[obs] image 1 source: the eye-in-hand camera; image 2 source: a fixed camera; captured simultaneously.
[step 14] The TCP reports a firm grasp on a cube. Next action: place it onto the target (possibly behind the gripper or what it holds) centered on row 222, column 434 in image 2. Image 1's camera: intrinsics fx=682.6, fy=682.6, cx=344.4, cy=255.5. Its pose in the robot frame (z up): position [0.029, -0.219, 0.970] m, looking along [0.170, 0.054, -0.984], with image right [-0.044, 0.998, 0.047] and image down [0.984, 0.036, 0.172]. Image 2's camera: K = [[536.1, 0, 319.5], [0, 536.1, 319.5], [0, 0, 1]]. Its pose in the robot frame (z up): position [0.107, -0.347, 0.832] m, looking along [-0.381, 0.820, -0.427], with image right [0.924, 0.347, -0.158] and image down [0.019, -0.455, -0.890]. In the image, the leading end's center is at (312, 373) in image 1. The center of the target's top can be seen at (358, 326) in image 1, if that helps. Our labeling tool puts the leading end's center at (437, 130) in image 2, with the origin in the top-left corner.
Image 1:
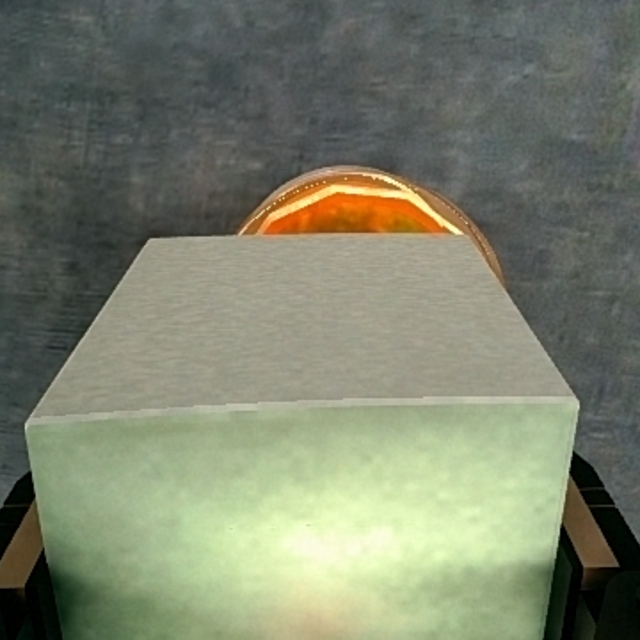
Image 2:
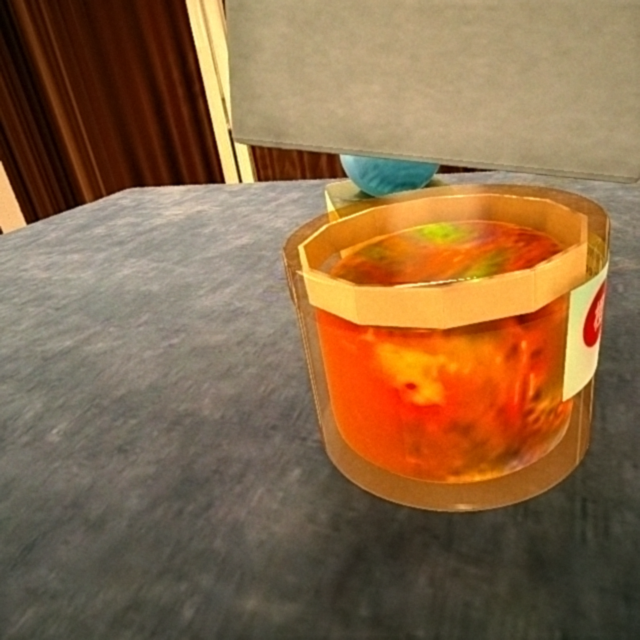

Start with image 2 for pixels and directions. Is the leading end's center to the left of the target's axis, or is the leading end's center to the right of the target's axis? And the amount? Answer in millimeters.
right, 2.3 mm
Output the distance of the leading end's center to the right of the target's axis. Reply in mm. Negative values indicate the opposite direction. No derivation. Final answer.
2.3
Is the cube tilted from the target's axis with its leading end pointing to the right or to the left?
left
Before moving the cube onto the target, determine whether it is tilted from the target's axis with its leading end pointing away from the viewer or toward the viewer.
away
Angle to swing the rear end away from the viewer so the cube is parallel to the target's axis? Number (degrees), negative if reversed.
2
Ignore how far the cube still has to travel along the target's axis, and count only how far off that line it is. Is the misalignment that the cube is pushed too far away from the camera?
No
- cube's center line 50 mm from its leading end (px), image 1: (312, 525)
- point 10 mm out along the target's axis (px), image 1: (361, 337)
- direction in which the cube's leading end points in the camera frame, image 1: [-0.04, -0.37, 0.93]
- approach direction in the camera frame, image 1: [-0.05, -0.17, 0.98]
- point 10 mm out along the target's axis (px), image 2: (431, 186)
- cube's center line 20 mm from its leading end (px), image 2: (451, 32)
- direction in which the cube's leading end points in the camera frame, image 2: [-0.03, 0.87, 0.49]
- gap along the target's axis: 25.6 mm
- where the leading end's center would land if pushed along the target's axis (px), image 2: (444, 237)
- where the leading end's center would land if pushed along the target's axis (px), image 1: (312, 341)
